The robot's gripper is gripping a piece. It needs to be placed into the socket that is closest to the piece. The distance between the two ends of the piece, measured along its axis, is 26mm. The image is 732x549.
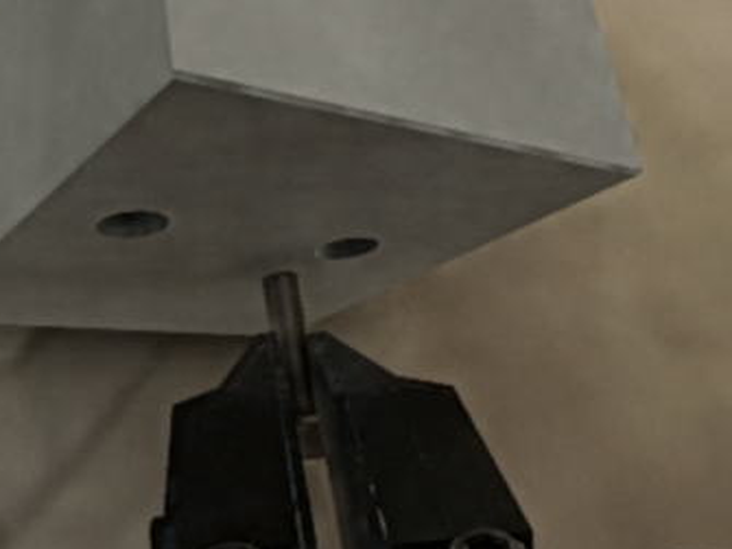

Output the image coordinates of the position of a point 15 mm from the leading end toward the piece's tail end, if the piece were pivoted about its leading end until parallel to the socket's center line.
(295,378)

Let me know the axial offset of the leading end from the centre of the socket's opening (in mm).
2

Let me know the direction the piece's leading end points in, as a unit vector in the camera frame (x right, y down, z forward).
[-0.12, -0.93, 0.34]

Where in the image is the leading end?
(280,276)

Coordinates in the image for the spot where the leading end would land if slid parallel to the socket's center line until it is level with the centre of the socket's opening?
(278,263)

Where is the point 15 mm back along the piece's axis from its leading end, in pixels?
(295,379)

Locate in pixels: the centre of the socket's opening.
(346,248)

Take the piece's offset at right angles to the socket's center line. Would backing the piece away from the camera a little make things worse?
Yes
